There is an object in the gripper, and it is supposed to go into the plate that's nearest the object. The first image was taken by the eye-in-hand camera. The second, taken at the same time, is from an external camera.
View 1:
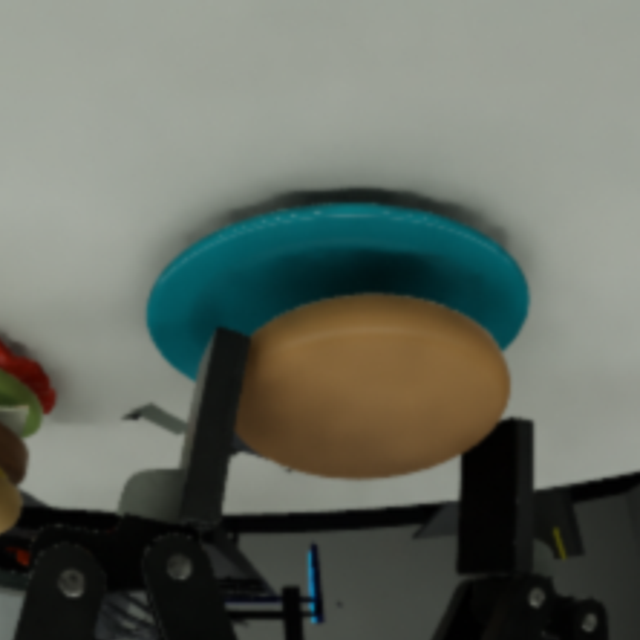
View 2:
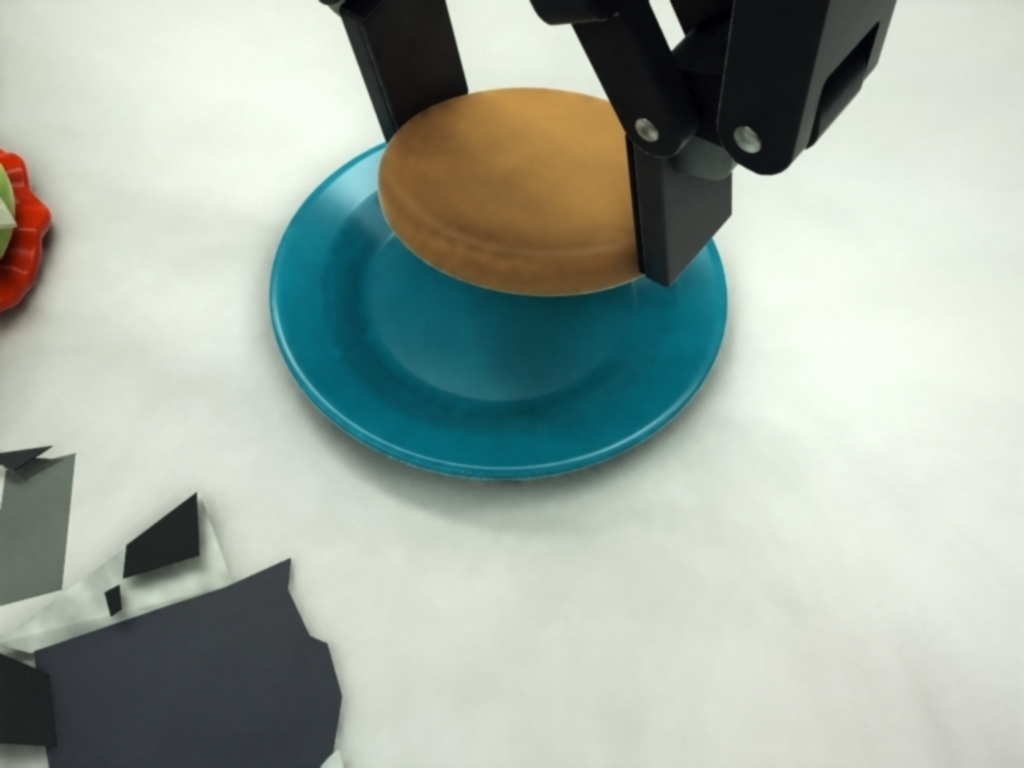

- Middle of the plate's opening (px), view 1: (338, 338)
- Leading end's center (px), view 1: (366, 385)
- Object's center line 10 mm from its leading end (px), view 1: (369, 420)
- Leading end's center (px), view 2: (536, 203)
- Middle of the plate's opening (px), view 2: (498, 274)
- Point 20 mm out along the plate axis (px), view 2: (500, 212)
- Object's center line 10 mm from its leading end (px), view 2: (539, 162)
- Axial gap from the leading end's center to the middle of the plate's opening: 17 mm
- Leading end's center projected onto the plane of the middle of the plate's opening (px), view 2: (532, 256)
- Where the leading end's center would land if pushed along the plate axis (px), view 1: (361, 323)
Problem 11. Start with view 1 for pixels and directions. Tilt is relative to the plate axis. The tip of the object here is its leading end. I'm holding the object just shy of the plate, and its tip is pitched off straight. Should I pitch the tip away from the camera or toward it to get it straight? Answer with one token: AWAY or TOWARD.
TOWARD
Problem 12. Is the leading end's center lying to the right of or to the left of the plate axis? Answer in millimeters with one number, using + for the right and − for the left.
+6
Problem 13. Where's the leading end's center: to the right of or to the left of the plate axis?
Right
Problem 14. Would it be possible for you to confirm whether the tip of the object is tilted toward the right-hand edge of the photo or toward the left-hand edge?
It is tilted toward the right-hand edge.
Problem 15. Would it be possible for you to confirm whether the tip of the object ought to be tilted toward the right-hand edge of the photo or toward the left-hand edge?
It ought to be tilted toward the left-hand edge.
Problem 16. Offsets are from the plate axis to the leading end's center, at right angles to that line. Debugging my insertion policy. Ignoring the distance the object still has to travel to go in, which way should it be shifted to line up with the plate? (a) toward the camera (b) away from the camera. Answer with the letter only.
b
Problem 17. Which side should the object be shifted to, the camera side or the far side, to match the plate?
The far side, 7 mm.
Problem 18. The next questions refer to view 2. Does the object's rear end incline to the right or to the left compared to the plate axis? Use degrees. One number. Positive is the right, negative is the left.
+1
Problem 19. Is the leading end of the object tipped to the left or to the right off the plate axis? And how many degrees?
1° left
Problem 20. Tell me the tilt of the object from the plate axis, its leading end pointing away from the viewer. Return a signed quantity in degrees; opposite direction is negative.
-12
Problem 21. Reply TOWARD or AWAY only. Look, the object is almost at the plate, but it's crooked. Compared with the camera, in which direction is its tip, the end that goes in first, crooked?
TOWARD
